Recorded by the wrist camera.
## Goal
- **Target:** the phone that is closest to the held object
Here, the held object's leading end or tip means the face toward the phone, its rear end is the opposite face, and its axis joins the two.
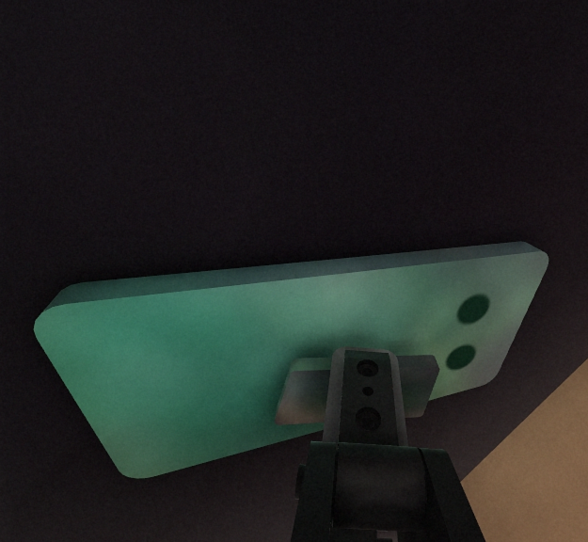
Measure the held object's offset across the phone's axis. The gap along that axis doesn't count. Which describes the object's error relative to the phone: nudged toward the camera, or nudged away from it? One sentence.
It's nudged away from the camera.
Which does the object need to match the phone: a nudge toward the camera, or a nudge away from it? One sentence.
It needs a nudge toward the camera.
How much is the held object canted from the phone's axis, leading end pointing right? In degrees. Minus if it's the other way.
13.4
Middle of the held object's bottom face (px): (353, 384)
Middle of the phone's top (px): (355, 359)
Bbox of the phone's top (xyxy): [20, 249, 555, 486]
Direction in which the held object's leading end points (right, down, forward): [-0.10, -0.52, 0.85]
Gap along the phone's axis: 8.0 mm
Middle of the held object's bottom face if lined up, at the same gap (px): (361, 374)
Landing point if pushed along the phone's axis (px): (347, 368)
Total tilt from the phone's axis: 13.7°
